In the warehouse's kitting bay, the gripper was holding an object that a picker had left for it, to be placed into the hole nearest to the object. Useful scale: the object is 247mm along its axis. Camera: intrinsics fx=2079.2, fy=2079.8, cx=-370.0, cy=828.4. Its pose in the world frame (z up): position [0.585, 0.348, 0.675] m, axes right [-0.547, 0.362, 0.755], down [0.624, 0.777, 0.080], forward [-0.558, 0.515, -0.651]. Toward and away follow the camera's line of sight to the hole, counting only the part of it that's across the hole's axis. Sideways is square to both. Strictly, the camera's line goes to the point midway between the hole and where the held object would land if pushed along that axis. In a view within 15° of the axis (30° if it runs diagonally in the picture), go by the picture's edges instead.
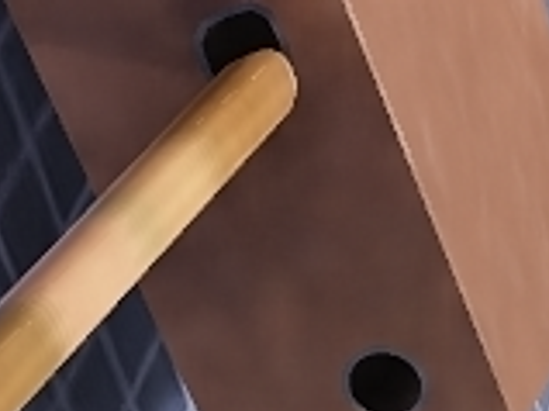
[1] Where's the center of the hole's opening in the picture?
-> (242, 52)

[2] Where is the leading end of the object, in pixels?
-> (269, 75)

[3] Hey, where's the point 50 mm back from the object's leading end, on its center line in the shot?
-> (47, 314)

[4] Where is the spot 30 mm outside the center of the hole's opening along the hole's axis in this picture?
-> (122, 184)

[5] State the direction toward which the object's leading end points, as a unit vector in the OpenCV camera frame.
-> [0.56, -0.62, 0.55]

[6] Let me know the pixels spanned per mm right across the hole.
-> 9.7

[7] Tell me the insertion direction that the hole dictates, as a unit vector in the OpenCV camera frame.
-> [0.55, -0.62, 0.56]

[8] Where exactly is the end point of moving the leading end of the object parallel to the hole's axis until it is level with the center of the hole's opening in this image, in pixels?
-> (286, 56)

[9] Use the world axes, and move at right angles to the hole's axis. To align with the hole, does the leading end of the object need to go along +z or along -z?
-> -z

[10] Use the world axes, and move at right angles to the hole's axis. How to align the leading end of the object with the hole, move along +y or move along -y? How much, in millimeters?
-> -y, 1.2 mm

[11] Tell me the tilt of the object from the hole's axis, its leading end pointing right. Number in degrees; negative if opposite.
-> 1

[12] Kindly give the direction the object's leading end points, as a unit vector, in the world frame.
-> [-1.00, 0.01, 0.01]

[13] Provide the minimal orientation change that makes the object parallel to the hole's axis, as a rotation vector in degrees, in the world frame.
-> [0, -1, 0]

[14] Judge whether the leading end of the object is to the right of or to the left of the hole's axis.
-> right

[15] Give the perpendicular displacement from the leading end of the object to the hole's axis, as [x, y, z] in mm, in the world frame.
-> [0.0, -1.2, -4.4]
